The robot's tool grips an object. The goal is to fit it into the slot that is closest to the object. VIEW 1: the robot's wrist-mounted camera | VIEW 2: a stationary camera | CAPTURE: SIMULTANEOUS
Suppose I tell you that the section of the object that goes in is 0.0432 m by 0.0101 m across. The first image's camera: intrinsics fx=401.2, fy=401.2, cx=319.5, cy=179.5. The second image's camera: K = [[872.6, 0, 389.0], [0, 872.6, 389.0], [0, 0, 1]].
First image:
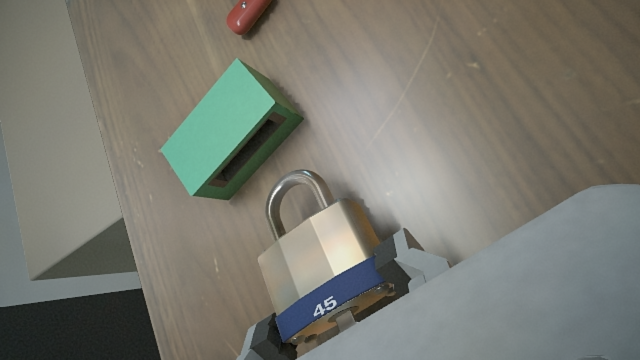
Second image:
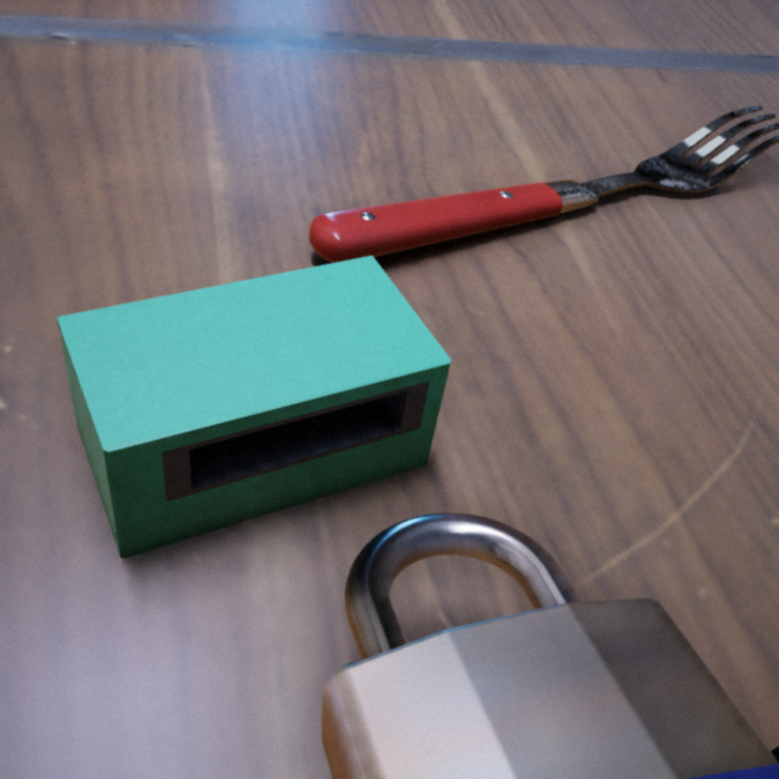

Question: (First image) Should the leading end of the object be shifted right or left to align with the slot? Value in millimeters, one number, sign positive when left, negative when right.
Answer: 7.0
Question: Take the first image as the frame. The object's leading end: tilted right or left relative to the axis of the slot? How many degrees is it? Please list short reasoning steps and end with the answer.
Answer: Leading end at (284, 176)
50 mm back along its center line: (322, 266)
If it were straight, that would be at (347, 255)
The difference has a component of 25.6 px left
At about 2.29 px/mm, that's 25.6 / 2.29 = 11.2 mm
Its tail end leans asin(11.2 / 50) = 13° that way, so its leading end points right
=> 13° right
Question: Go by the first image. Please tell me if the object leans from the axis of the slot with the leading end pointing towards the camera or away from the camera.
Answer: Away
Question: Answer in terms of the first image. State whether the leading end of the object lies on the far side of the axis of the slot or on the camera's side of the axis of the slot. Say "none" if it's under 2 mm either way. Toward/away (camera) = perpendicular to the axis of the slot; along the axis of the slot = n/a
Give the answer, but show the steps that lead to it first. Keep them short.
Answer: The first image: leading end at (284, 176), slot at (247, 151)
The second image: leading end at (421, 521), slot at (302, 439)
Let g be the gap along the axis, d the offset away from the first image's camera, and s the offset to the right in the first image
s ≈ 7.0 mm
In the first image it looks 20.6 mm out along the axis: 0.85 g + 0.53 d - 0.01 s = 20.6
In the second image it looks 11.1 mm across the axis (right is positive): -0.65 d + 0.76 s = 11.1
Solving: g = 29.9 mm, d = -8.9 mm
=> Camera's side
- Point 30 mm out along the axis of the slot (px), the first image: (278, 191)
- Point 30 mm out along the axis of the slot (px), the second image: (369, 559)
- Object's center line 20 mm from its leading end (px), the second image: (463, 606)
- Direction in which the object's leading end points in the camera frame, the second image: [-0.30, -0.54, 0.78]
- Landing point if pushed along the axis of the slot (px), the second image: (349, 405)
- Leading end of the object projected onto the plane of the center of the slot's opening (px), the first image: (252, 136)
